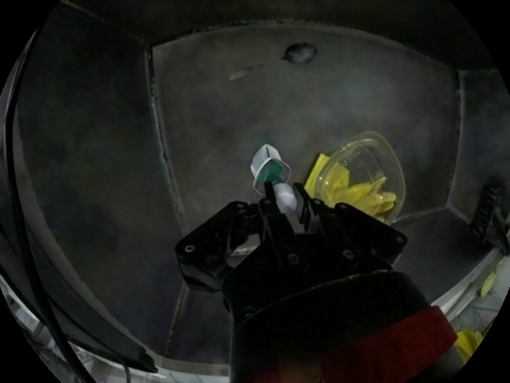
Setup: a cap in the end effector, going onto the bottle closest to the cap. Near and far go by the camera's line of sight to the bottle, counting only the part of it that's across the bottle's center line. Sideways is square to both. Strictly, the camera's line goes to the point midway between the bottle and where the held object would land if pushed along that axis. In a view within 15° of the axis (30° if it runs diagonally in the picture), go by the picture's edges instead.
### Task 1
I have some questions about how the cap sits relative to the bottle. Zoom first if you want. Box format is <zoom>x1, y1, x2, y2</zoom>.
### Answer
<zoom>230, 150, 330, 250</zoom>
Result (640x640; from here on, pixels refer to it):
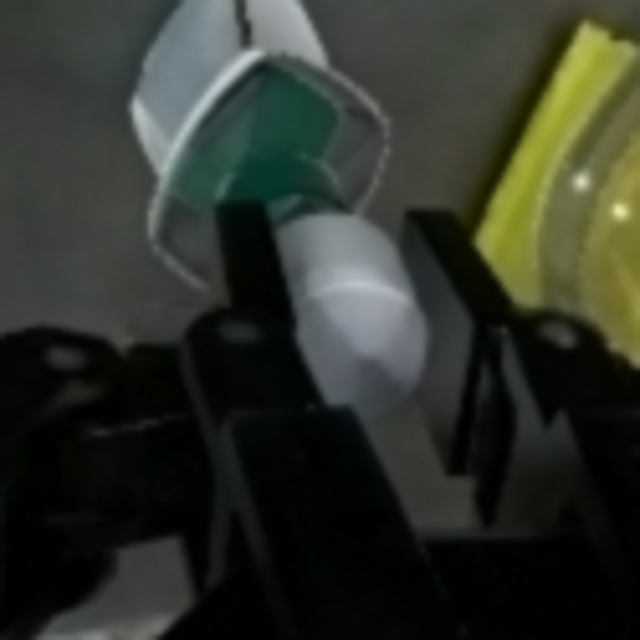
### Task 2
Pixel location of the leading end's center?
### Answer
(323, 283)
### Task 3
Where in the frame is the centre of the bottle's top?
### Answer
(297, 253)
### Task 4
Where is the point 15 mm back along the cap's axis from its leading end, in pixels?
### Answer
(342, 342)
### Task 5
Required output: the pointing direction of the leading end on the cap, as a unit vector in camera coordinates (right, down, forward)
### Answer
[-0.05, -0.50, 0.86]
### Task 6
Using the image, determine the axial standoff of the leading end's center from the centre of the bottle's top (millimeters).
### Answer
7 mm
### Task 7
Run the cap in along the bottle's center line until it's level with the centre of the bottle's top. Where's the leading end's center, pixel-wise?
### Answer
(315, 264)
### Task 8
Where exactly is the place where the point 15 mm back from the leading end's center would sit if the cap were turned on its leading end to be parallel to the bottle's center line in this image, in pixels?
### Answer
(343, 330)
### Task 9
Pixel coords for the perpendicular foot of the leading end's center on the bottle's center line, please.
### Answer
(305, 272)
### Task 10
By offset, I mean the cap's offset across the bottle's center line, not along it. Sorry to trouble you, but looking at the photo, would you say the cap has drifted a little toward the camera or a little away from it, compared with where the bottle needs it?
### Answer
away
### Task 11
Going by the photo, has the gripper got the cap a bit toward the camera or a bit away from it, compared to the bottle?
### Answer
A bit away from the camera, 3 mm.
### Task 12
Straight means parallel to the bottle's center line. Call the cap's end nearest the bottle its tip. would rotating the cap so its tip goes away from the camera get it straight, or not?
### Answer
yes
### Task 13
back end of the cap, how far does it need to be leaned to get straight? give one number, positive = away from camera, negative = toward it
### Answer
-7°
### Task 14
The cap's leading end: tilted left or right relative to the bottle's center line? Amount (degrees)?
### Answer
Right, 3°
